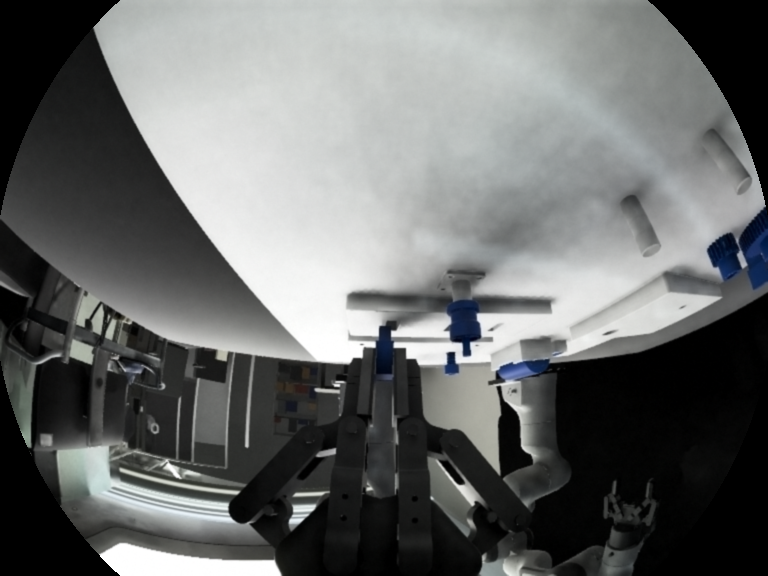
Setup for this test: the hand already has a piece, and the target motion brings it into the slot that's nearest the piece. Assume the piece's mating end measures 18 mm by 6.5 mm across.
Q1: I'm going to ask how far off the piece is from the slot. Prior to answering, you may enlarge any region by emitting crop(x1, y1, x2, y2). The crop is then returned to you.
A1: crop(340, 300, 450, 410)
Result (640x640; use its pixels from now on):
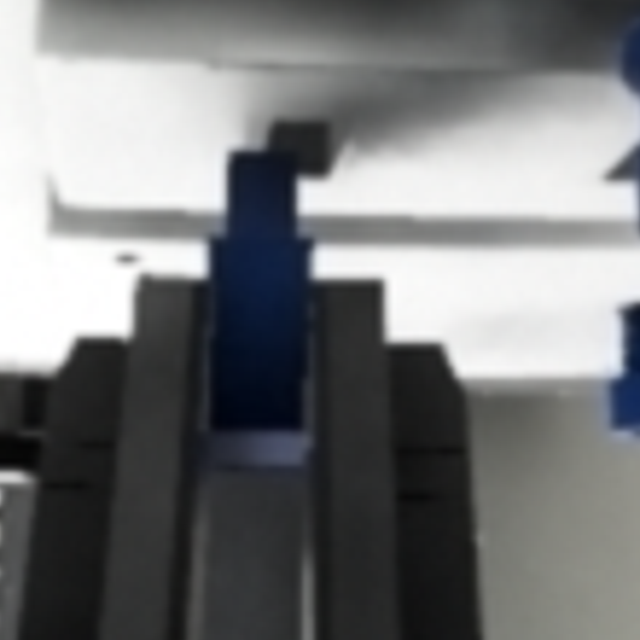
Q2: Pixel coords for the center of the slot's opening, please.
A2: (303, 152)
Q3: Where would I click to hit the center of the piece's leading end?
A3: (263, 197)
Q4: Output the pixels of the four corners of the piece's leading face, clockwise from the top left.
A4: (228, 150), (298, 151), (295, 239), (232, 238)
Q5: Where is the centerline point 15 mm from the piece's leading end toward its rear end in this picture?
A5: (259, 338)
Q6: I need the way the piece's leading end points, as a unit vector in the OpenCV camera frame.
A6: [0.03, -0.78, 0.62]
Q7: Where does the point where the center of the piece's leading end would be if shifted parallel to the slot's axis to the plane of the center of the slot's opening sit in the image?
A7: (264, 158)
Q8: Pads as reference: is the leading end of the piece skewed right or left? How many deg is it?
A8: 0°
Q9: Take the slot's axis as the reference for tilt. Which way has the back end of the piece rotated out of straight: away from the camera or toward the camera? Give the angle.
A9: Toward the camera, 14°
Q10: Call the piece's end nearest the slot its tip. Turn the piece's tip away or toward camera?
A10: toward
